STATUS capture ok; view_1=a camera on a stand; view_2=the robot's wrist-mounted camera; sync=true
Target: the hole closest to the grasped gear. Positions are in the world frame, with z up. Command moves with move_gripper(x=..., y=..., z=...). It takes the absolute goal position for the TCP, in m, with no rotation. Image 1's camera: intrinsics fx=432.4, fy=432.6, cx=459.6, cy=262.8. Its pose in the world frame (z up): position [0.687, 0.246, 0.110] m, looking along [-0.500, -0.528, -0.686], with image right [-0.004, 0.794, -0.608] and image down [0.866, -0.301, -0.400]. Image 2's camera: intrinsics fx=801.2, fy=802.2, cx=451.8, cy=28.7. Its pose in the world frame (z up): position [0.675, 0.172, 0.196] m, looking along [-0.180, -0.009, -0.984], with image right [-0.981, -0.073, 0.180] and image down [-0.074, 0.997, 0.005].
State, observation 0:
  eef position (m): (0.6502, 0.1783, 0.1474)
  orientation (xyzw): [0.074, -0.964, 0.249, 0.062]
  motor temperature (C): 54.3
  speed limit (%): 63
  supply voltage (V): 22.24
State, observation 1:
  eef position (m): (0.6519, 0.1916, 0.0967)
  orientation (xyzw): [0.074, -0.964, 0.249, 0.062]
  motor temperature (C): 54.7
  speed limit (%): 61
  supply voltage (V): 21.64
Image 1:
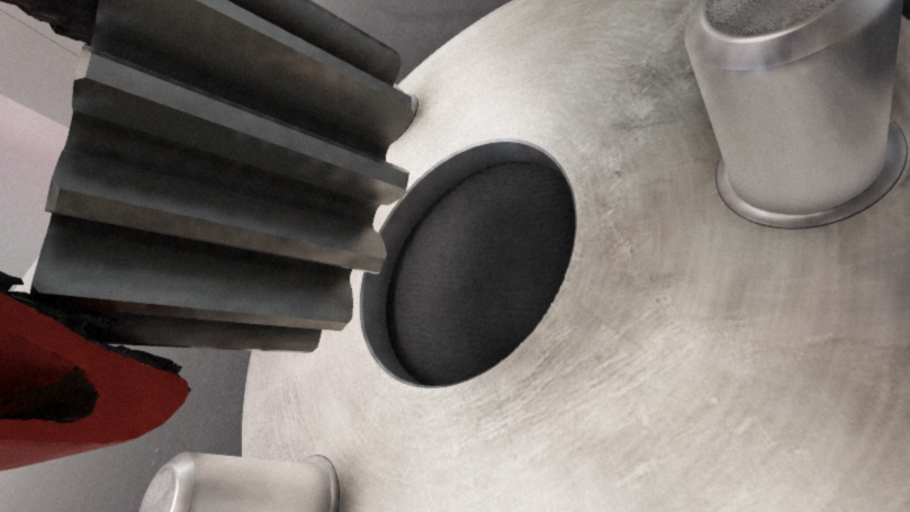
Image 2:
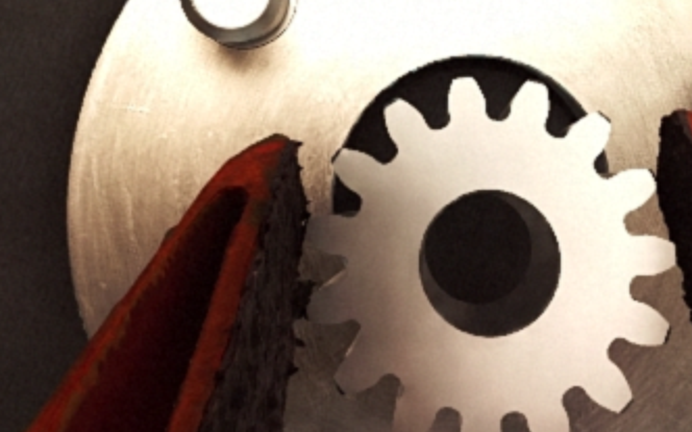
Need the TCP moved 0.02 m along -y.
move_gripper(x=0.6519, y=0.1716, z=0.0967)
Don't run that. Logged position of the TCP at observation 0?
(0.6502, 0.1783, 0.1474)
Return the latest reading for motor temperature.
54.7 C
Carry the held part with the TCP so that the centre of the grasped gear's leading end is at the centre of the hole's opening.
move_gripper(x=0.6461, y=0.1904, z=0.0674)
